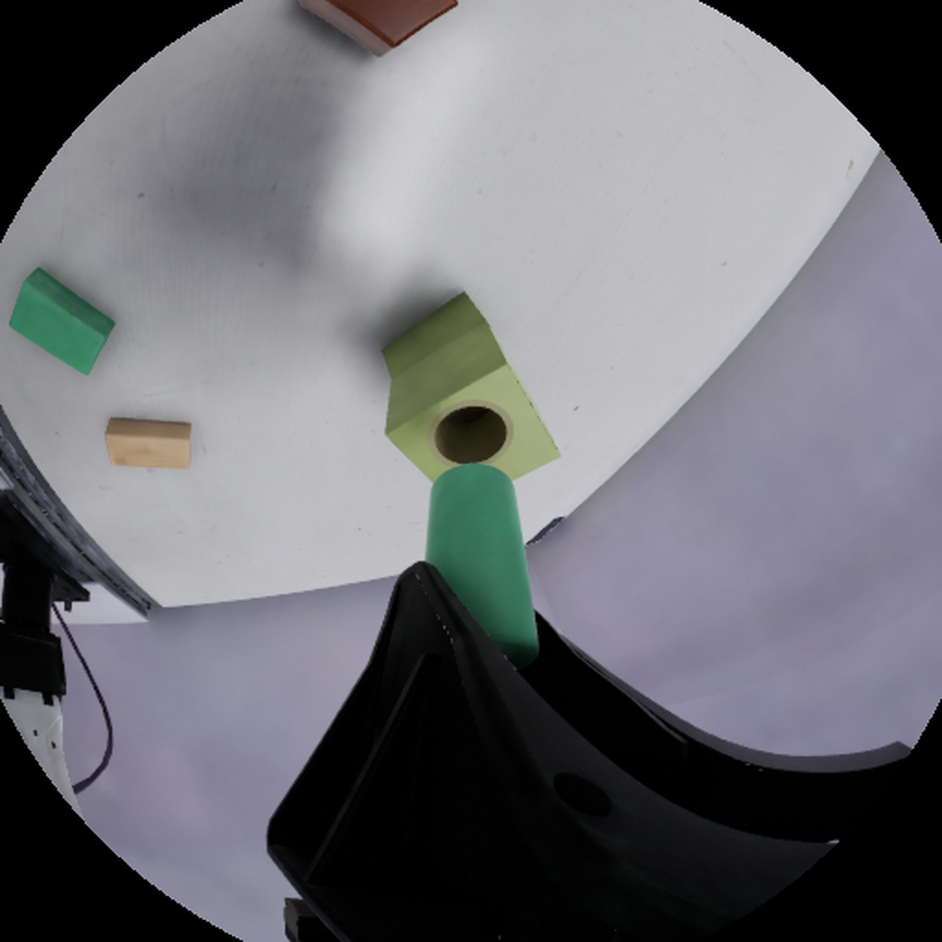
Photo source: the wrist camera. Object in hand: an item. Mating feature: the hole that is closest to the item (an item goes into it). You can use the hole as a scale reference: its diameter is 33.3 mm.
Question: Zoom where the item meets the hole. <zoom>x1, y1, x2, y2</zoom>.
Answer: <zoom>290, 400, 630, 740</zoom>
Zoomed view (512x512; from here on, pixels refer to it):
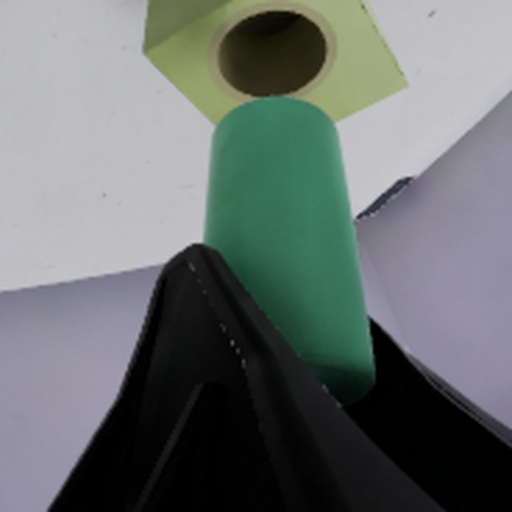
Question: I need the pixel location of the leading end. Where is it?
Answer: [275, 142]
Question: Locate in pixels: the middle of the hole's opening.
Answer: [272, 56]
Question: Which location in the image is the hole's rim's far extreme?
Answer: [279, 96]
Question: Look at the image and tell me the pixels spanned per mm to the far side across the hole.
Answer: 2.6
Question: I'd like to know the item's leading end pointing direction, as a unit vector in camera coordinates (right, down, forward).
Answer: [-0.02, -0.64, 0.77]
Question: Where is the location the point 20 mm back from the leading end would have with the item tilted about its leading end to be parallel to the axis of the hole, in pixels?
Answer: [286, 209]
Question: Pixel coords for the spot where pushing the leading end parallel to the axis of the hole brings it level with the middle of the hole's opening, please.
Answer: [257, 42]
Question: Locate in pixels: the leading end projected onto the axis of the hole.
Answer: [292, 156]
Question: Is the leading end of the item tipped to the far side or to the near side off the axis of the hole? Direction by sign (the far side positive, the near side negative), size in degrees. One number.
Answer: 4
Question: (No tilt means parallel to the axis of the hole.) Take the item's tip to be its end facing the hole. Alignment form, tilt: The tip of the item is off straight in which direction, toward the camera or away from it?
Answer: The tip is off straight by 4° away from the camera.
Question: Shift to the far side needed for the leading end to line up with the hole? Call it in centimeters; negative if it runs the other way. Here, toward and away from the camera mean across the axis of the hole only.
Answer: 0.62
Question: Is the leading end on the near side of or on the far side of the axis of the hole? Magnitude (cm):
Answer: 0.62 cm to the near side
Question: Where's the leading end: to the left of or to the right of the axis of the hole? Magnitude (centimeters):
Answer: 0.36 cm left
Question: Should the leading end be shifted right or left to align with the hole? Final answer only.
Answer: Right
